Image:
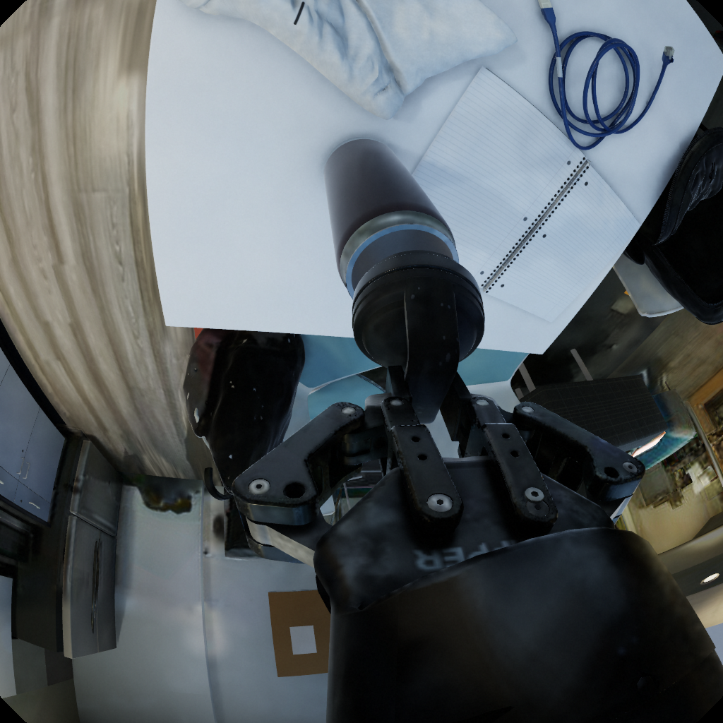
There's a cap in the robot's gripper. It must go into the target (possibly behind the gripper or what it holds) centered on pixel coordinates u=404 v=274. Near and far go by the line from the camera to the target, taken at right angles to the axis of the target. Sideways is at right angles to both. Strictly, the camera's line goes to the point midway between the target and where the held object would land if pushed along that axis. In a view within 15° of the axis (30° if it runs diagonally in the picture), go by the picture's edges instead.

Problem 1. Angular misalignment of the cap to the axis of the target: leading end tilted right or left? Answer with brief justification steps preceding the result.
Leading end at [416, 295]
50 mm back along its center line: [420, 361]
If it were straight, that would be at [439, 357]
The difference has a component of 19.1 px left
At about 1.9 px/mm, that's 19.1 / 1.9 = 10.1 mm
Its tail end leans asin(10.1 / 50) = 12° that way, so its leading end points right
Answer: Right
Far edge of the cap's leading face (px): [429, 330]
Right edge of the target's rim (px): [453, 256]
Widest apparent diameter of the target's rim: 105 px
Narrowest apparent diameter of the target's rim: 80 px
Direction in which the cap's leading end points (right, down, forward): [0.06, -0.81, 0.58]
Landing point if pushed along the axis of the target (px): [408, 274]
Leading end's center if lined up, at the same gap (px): [412, 296]
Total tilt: 12°
